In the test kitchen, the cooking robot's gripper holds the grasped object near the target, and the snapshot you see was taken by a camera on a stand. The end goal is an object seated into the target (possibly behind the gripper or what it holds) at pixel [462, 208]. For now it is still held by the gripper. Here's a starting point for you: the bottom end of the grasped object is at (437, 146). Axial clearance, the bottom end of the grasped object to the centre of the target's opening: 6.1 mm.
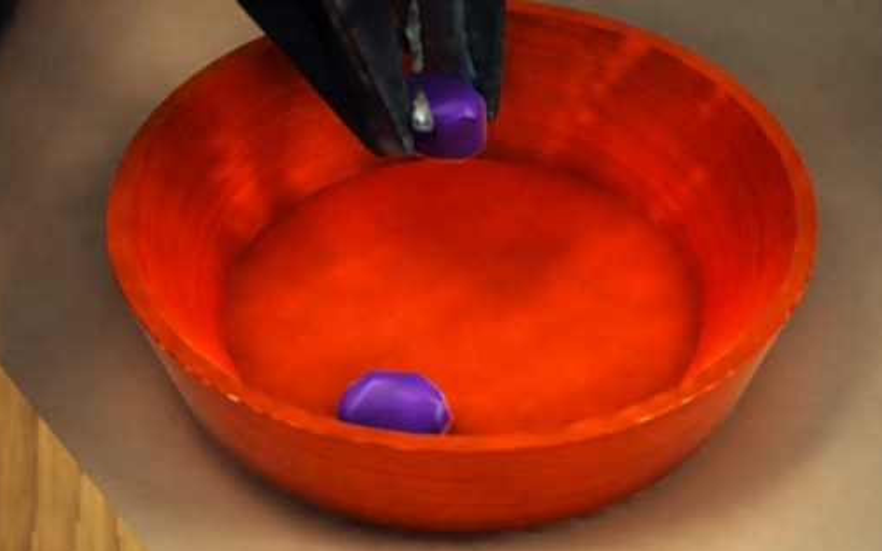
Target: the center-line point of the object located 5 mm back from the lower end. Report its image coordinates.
(436, 113)
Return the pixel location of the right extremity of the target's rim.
(795, 208)
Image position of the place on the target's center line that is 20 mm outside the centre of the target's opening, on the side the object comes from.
(462, 90)
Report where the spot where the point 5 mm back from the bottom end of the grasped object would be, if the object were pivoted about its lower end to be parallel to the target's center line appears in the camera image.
(437, 116)
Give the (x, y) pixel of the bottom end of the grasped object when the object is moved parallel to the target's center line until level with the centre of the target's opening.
(437, 181)
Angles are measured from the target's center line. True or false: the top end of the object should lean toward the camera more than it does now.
True
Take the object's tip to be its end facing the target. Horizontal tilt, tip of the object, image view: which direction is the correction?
Left
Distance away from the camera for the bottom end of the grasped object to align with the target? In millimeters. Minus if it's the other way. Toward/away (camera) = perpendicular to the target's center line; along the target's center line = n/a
-6
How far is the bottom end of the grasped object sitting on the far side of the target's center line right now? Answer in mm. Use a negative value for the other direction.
6
